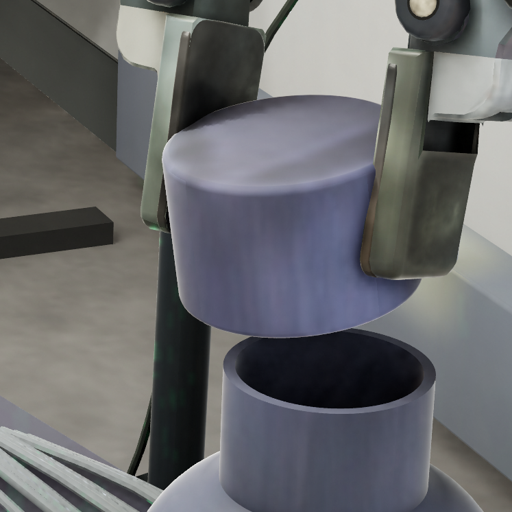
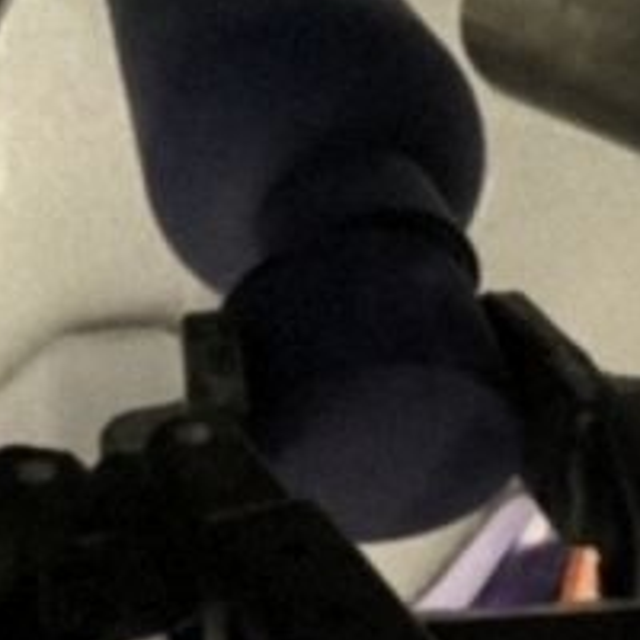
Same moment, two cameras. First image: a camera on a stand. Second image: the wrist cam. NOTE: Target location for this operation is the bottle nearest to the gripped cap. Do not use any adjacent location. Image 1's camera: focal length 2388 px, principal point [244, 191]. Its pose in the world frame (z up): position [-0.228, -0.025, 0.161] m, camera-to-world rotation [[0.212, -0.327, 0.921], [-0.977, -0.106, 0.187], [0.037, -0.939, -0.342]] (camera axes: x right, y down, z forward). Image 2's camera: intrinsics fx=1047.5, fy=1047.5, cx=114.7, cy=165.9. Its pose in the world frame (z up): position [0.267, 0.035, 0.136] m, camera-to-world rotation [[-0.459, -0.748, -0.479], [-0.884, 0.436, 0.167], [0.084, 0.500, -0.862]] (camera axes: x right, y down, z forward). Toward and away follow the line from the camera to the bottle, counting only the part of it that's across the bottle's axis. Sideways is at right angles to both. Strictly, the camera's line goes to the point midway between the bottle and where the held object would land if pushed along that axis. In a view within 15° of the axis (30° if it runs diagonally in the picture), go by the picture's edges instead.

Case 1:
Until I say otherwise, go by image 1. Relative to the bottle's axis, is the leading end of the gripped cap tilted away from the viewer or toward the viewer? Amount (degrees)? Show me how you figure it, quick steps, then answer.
Leading end at [301, 284]
20 mm back along its center line: [290, 178]
If it were straight, that would be at [306, 175]
The difference has a component of 2.5 px toward the viewer
At about 1.97 px/mm, that's 2.5 / 1.97 = 1.3 mm
Its tail end leans asin(1.3 / 20) = 4° that way, so its leading end points away from the viewer
=> 4 deg away
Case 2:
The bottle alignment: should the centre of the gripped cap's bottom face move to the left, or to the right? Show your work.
Leading end at [301, 284], bottle at [329, 368]
Gap along the axis ≈ 11.7 mm
Pushed straight on, it lands at [298, 346]
Its miss has a component of 32.3 px to the left
Scale that way ≈ 5.78 px/mm
Offset = 32.3 / 5.78 = 5.6 mm
=> Right
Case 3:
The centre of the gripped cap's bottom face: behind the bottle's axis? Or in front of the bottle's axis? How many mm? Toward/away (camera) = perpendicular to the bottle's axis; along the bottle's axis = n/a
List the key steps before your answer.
Image 1: leading end at [301, 284], bottle at [329, 368]
Image 2: leading end at [344, 324], bottle at [377, 295]
Let g be the gap along the axis, d the offset away from image 1's camera, and s the offset to the right in image 1
s ≈ -5.6 mm
In image 1 it looks 14.1 mm out along the axis: 0.91 g + 0.41 d = 14.1
In image 2 it looks 2.0 mm out along the axis: 0.66 g - 0.74 d - 0.12 s = 2.0
Solving: g = 11.6 mm, d = 8.6 mm
=> 8.6 mm behind
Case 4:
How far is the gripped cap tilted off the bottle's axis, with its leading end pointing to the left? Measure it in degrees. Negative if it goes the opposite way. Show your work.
Leading end at [301, 284]
20 mm back along its center line: [290, 178]
If it were straight, that would be at [306, 175]
The difference has a component of 16.1 px to the left
At about 5.88 px/mm, that's 16.1 / 5.88 = 2.7 mm
Its tail end leans asin(2.7 / 20) = 8° that way, so its leading end points to the right
=> -8
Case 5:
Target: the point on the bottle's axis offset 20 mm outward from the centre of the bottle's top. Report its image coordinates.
[335, 259]
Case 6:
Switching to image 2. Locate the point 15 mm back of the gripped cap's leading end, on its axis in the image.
[362, 396]
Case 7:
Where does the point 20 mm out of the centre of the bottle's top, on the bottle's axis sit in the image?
[415, 371]
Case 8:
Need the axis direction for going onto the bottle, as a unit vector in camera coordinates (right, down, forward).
[-0.08, -0.50, 0.86]
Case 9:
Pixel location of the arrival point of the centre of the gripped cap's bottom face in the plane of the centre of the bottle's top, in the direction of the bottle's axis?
[325, 281]
